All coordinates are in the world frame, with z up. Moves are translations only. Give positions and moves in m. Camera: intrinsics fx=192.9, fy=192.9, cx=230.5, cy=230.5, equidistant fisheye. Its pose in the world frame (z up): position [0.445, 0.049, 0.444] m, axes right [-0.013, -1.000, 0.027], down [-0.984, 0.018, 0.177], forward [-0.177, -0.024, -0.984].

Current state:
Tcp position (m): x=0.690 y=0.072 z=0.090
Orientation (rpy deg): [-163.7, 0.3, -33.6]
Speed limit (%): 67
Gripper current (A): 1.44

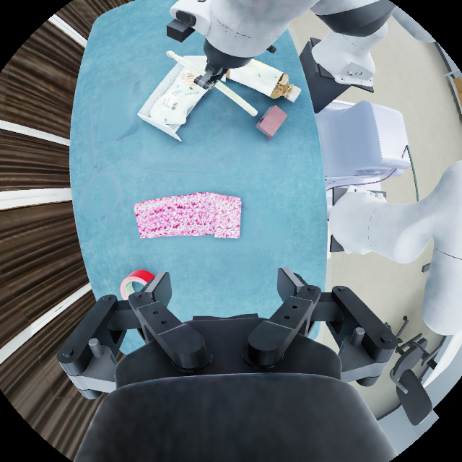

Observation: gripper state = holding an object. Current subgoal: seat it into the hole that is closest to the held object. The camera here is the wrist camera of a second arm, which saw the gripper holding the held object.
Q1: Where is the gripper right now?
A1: x=0.690 y=0.072 z=0.090
